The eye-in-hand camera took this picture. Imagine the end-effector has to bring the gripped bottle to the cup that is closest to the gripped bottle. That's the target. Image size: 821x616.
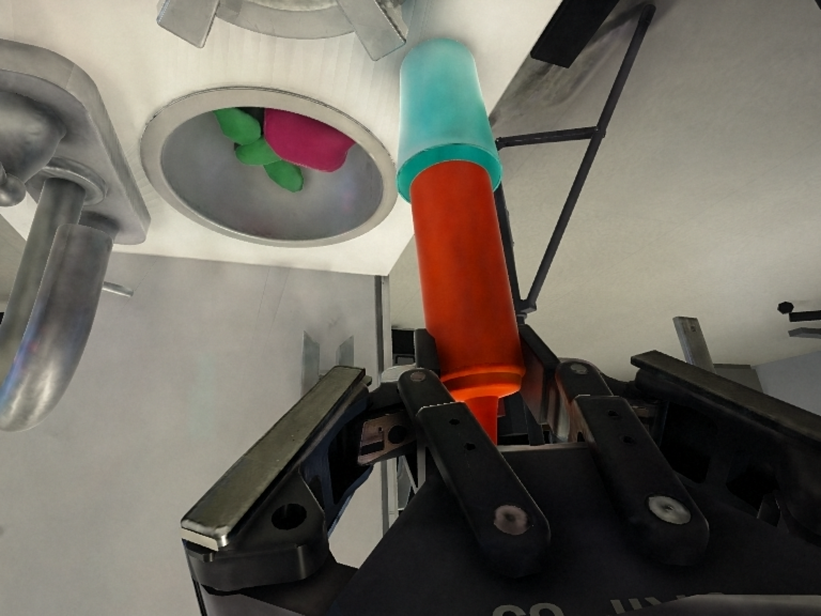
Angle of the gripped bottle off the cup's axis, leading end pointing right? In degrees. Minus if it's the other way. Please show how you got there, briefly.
Leading end at [449, 186]
50 mm back along its center line: [464, 289]
If it were straight, that would be at [460, 290]
The difference has a component of 4.2 px right
At about 2.53 px/mm, that's 4.2 / 2.53 = 1.7 mm
Its tail end leans asin(1.7 / 50) = 2° that way, so its leading end points left
=> -2

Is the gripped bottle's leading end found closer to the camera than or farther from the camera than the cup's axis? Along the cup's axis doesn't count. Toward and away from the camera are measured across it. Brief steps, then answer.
Leading end at [449, 186], cup at [448, 181]
Gap along the axis ≈ 5.8 mm
Pushed straight in, it lands at [448, 175]
Its miss has a component of 6.1 px closer to the camera
Scale that way ≈ 1.4 px/mm
Offset = 6.1 / 1.4 = 4.4 mm
=> closer
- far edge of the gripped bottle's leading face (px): [452, 209]
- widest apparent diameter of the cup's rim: 103 px
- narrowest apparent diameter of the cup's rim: 64 px
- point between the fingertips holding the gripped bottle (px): [470, 348]
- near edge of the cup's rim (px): [445, 145]
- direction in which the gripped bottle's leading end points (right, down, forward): [-0.09, -0.93, 0.37]
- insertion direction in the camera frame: [-0.05, -0.93, 0.36]
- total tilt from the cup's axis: 2°
